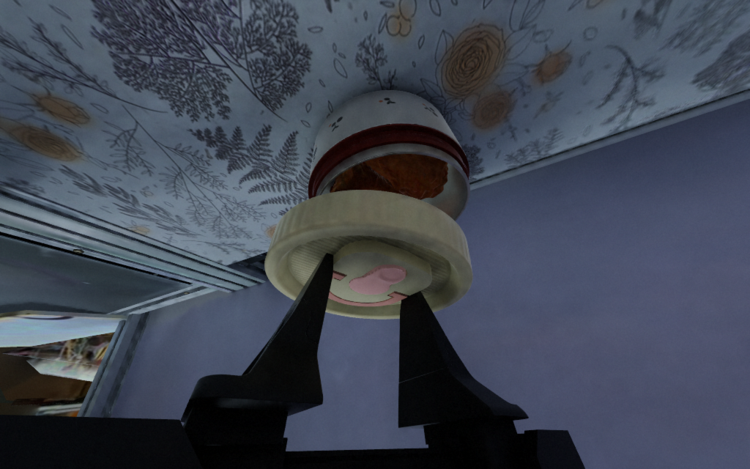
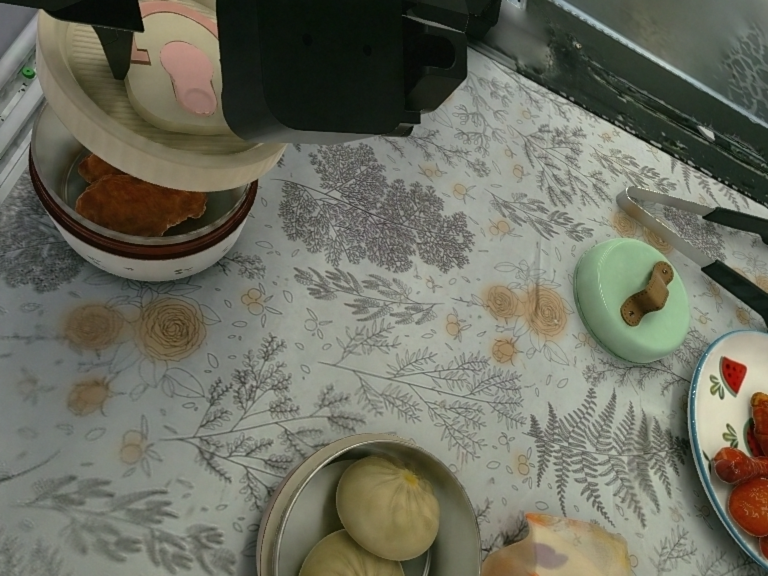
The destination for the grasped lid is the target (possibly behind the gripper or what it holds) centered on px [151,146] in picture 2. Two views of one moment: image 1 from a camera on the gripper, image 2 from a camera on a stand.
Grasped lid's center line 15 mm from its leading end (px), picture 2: [184, 67]
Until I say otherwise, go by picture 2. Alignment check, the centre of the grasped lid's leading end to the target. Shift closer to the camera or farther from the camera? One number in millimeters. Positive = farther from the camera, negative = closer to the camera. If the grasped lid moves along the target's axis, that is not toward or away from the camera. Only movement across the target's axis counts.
-13.8
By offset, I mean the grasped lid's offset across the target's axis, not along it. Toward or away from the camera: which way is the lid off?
Away from the camera
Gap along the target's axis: 33.2 mm
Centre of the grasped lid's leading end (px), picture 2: [178, 87]
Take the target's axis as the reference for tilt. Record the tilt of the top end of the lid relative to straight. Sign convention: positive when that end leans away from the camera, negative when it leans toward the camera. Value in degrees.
2.6°
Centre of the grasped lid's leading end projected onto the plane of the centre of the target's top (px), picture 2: [177, 127]
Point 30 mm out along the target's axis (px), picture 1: [399, 251]
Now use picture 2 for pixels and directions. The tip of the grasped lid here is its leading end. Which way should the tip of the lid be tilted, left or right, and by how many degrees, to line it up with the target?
Right, 10.5 degrees
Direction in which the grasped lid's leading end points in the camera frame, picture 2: [-0.52, 0.36, 0.78]
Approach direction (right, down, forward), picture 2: [-0.36, 0.32, 0.88]
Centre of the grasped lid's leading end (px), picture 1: [370, 259]
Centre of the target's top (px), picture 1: [392, 214]
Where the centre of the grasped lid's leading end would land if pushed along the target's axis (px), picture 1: [365, 217]
